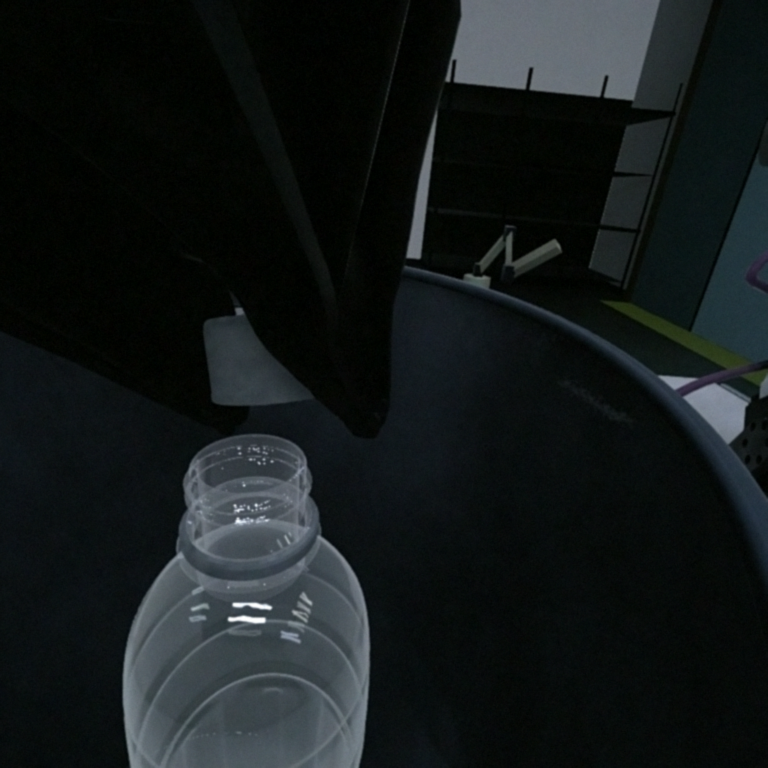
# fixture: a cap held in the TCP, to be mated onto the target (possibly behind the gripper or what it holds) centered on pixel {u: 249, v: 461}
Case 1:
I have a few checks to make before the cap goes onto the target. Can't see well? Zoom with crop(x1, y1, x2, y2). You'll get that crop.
crop(100, 320, 380, 600)
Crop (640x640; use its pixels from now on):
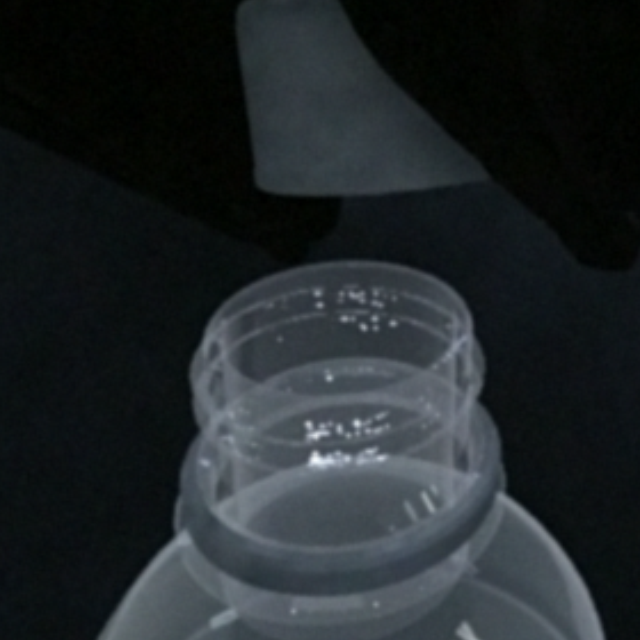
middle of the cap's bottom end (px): (430, 160)
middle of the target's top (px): (342, 323)
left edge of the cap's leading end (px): (256, 182)
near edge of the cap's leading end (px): (433, 188)
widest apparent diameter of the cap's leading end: 342 px
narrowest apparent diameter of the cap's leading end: 49 px
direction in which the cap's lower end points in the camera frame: [0.09, 0.98, 0.15]
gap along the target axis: 0.0163 m
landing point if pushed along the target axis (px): (430, 307)

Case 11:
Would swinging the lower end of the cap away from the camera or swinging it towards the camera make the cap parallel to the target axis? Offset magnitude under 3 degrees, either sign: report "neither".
away

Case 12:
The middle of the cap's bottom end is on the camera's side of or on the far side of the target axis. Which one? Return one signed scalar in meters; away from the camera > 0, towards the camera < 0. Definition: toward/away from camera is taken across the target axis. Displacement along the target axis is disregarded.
0.0020

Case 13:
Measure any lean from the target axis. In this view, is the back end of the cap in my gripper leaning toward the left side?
Yes
